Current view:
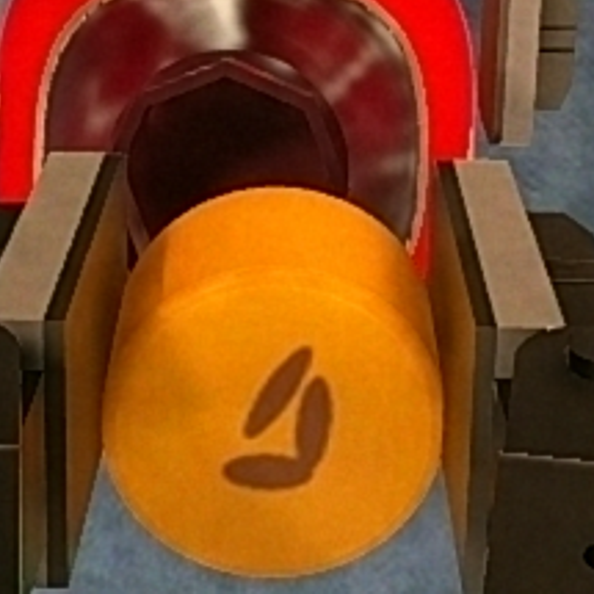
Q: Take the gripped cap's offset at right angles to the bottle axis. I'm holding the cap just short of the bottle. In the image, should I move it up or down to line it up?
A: up
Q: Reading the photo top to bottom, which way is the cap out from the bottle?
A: Toward the bottom
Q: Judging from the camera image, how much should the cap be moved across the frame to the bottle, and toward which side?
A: 5.2 mm toward the left
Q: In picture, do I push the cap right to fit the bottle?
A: No
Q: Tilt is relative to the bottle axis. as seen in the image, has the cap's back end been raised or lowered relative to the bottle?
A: it's been lowered.
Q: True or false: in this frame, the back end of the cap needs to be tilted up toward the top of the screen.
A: True
